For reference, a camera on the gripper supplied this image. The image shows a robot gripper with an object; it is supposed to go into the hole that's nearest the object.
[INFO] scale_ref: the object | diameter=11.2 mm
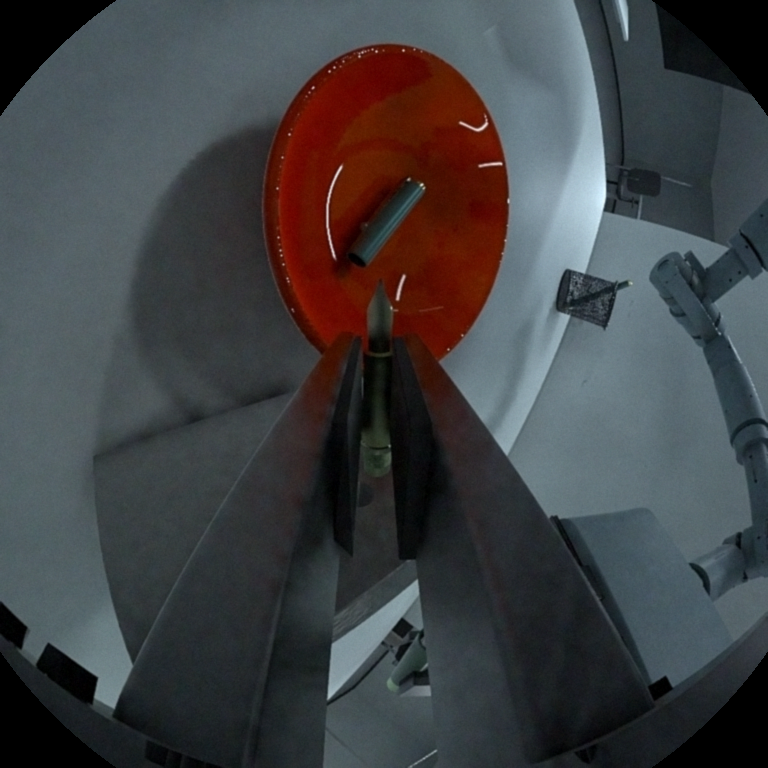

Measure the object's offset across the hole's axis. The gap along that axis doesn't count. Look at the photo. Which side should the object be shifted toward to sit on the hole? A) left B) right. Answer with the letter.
A
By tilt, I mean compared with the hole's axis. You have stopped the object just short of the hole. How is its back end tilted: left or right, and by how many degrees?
Left, 4°
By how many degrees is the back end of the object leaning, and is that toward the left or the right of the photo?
4°, toward the left.
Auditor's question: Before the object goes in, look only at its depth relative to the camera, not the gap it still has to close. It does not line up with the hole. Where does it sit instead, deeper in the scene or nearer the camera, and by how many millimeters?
Deeper in the scene, 5 mm
